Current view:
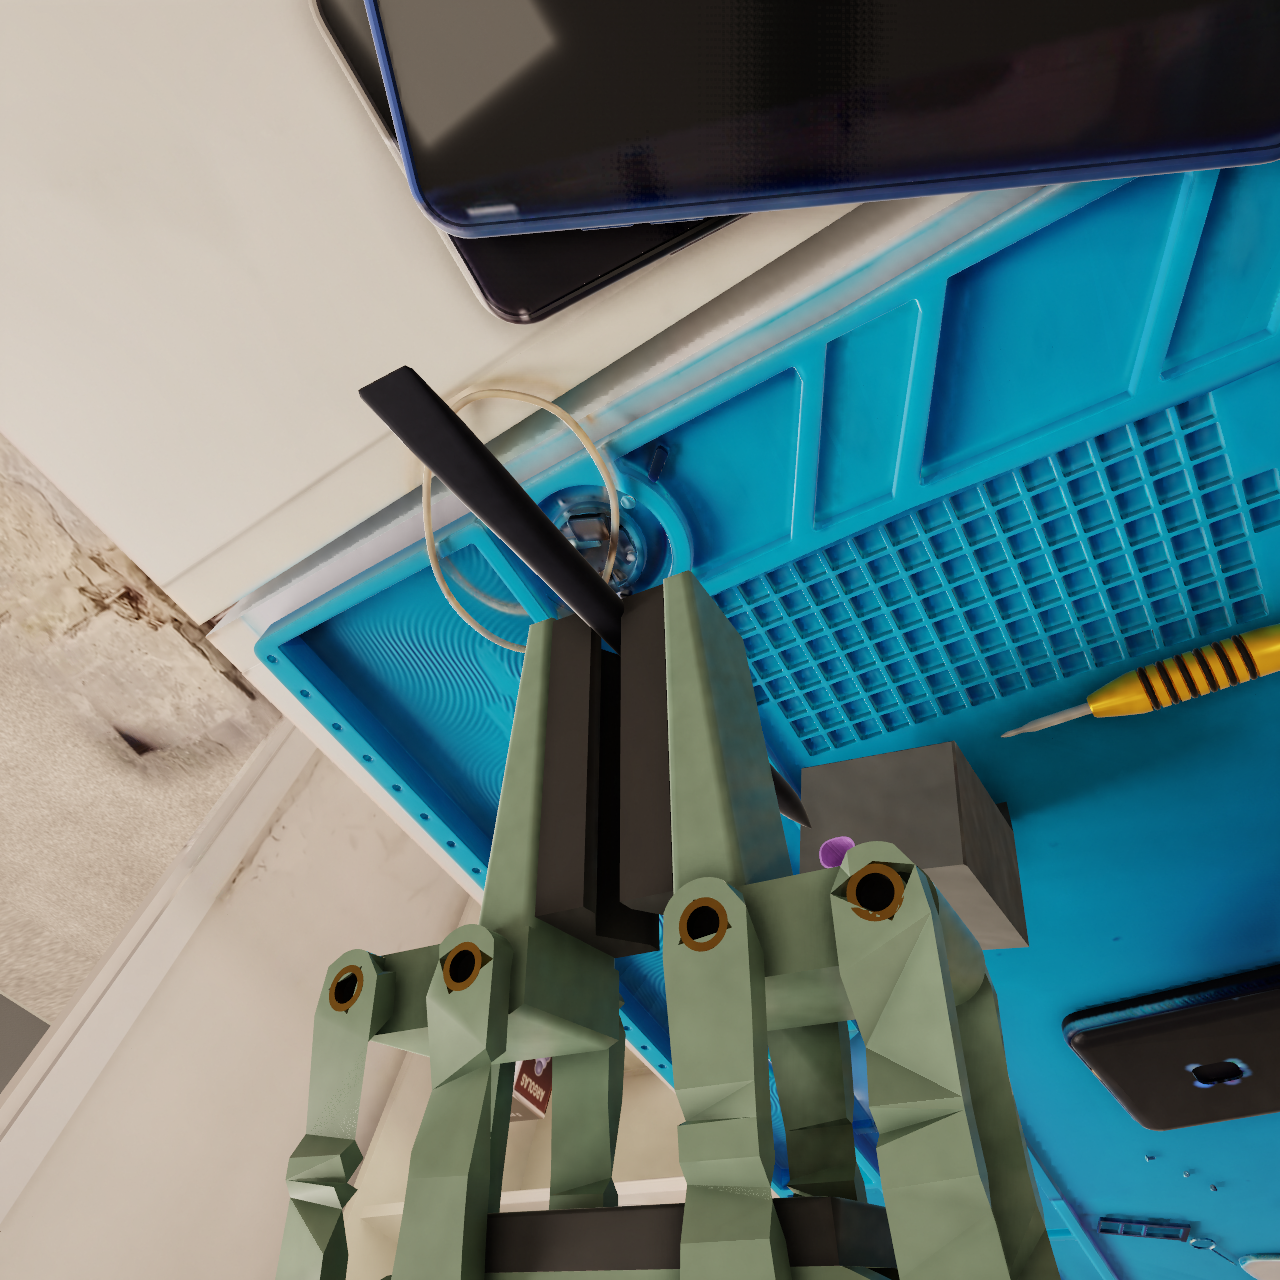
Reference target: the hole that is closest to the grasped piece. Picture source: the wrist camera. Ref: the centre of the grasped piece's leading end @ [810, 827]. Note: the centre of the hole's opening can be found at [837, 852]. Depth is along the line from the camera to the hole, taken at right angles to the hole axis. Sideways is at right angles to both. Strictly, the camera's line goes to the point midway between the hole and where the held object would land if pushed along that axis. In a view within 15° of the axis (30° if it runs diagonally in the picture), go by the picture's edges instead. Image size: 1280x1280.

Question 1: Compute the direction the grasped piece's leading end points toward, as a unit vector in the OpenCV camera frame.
[0.48, 0.51, 0.71]
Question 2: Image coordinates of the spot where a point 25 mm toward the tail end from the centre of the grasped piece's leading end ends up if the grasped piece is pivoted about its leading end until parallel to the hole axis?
[763, 779]
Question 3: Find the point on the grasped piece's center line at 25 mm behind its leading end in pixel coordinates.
[771, 786]
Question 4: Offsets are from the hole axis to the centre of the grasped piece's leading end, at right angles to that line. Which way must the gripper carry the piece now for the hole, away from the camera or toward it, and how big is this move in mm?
Away from the camera, 3 mm.
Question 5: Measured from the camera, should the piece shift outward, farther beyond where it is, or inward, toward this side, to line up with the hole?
Outward
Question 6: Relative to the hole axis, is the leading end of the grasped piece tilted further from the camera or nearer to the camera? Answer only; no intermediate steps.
further
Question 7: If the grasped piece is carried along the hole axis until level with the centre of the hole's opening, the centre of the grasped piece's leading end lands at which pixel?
[843, 860]
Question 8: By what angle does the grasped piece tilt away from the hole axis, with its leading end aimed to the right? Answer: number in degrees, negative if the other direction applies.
0
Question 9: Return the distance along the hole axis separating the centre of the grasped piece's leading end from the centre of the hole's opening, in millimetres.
19
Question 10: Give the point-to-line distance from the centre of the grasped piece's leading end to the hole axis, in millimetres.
3
